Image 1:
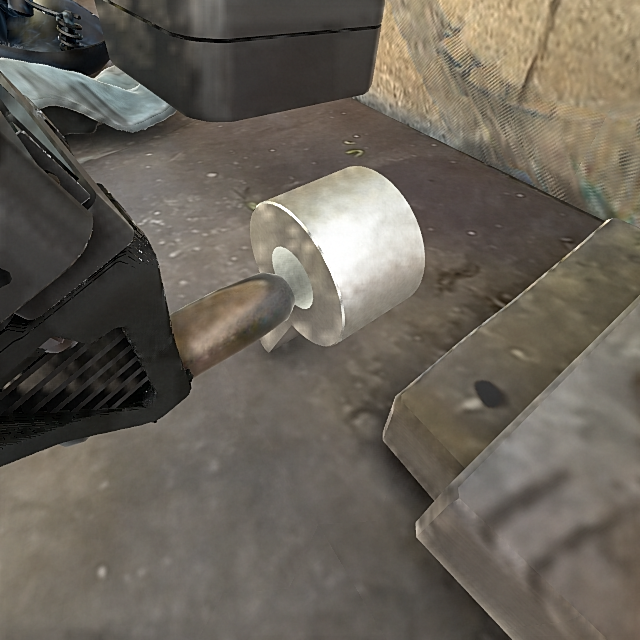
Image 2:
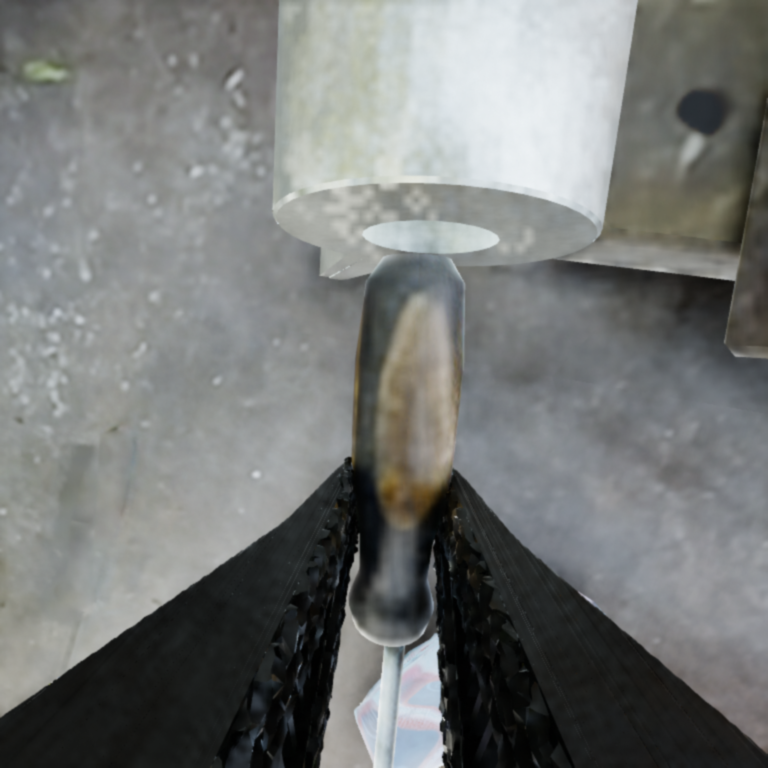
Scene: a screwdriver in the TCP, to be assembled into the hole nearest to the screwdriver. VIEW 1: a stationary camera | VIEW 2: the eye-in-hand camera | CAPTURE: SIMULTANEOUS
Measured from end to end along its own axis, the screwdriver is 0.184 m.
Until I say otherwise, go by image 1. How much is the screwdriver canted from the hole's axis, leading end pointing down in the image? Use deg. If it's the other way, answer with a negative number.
0
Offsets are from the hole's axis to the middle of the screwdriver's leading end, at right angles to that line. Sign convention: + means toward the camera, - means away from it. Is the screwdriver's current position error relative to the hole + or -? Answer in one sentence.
The error is -.
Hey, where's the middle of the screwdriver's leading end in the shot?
(286, 290)
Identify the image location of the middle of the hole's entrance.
(291, 279)
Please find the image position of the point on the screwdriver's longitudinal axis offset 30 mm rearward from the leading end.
(217, 327)
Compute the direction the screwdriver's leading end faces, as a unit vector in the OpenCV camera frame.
[0.78, -0.47, 0.41]
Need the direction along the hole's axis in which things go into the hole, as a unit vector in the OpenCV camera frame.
[0.78, -0.47, 0.41]
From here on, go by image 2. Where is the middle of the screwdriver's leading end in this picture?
(417, 254)
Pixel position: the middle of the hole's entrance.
(429, 239)
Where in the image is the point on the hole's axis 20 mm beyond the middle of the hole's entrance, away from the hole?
(420, 342)
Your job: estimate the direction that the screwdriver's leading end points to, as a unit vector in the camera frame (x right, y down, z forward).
[0.07, -0.99, -0.15]
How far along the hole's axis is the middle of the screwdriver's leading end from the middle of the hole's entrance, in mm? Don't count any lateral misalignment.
2 mm
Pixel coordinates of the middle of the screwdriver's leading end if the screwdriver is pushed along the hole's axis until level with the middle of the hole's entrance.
(418, 246)
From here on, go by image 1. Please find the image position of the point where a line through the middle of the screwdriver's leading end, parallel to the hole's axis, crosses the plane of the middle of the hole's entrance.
(289, 288)
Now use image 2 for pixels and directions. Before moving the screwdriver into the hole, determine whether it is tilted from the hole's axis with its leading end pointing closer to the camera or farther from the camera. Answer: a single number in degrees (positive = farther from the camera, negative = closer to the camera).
0
